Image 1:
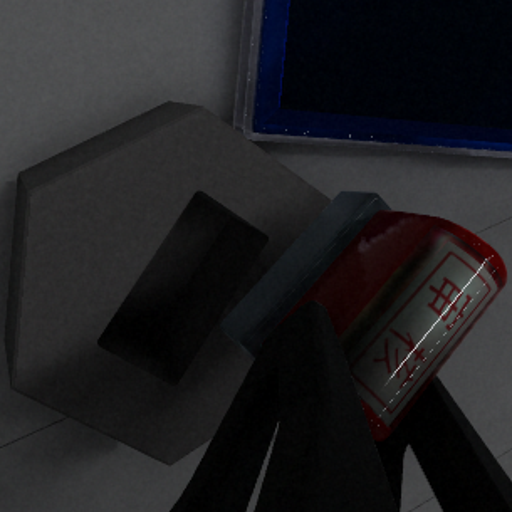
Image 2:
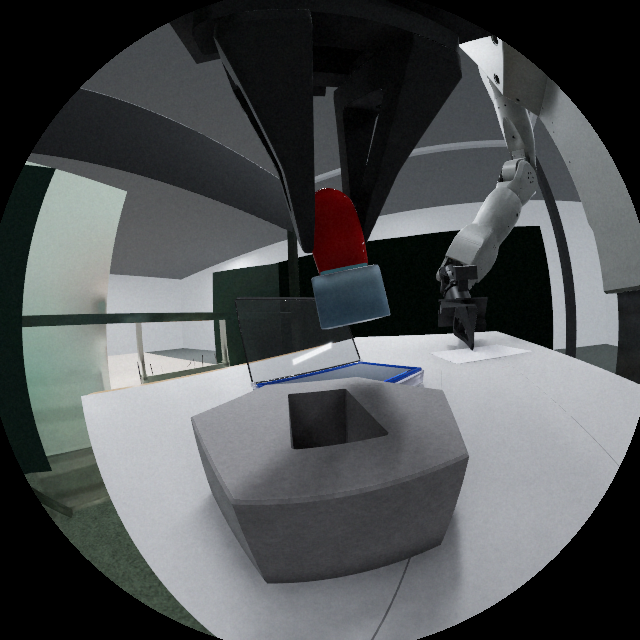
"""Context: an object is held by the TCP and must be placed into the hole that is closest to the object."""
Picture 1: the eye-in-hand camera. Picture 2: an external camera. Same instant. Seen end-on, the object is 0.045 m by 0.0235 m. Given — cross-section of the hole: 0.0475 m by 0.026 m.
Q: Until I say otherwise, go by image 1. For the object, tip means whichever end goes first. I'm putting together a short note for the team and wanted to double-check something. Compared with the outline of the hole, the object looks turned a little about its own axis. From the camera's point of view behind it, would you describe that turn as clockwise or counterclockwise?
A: Clockwise
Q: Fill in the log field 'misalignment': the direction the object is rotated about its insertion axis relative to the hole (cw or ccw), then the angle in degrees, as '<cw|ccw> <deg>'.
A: cw 13
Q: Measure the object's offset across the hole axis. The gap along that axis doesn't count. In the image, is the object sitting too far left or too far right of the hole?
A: Right
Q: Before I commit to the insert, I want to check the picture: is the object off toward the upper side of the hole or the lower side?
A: It's off toward the upper side in the picture.
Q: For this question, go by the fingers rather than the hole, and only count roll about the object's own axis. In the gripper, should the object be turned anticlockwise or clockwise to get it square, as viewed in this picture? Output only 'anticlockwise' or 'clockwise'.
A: anticlockwise
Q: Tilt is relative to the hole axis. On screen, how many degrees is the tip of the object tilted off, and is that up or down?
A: 8°, down
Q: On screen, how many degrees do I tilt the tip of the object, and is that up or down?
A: 8°, up
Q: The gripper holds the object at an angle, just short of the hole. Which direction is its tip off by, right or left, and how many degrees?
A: Right, 4 degrees
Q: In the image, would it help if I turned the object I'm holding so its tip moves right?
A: No
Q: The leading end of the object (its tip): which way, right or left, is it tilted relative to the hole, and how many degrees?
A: Right, 4°
